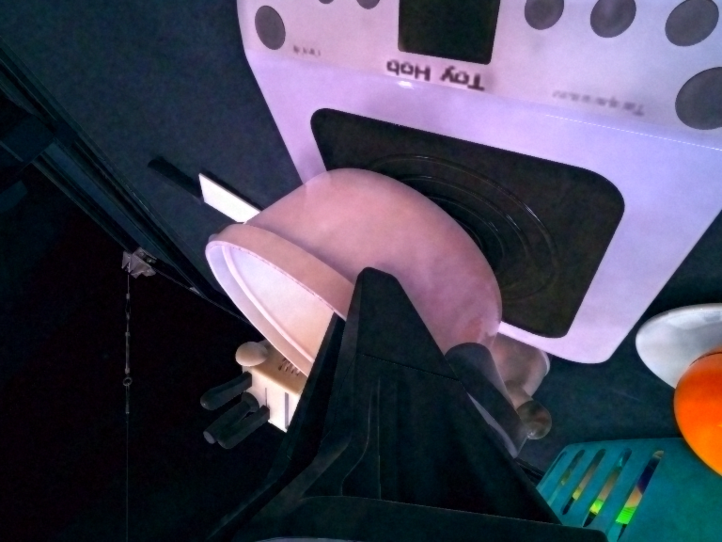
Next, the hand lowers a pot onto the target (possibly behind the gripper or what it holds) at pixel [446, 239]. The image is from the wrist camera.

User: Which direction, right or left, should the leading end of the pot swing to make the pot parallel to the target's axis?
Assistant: left
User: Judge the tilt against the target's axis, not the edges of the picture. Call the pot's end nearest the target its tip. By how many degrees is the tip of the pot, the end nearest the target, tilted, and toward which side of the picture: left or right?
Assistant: 8° to the right
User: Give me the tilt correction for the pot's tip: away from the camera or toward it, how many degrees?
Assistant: Toward the camera, 3°
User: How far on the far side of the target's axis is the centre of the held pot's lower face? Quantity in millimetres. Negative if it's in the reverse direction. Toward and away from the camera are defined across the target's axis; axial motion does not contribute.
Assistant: 12
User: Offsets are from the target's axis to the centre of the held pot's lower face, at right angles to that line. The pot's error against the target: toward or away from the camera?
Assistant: Away
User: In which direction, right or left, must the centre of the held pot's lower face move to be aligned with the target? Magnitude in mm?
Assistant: 13 mm right
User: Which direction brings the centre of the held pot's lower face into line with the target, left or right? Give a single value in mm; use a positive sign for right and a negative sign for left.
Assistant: 13
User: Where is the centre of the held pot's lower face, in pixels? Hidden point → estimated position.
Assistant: (402,256)
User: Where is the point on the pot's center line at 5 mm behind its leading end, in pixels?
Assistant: (396,263)
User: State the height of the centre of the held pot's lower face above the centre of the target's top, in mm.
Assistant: 11
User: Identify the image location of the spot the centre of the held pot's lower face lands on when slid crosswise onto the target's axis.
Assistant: (434,260)
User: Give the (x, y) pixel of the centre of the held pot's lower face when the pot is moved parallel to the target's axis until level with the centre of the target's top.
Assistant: (414,237)
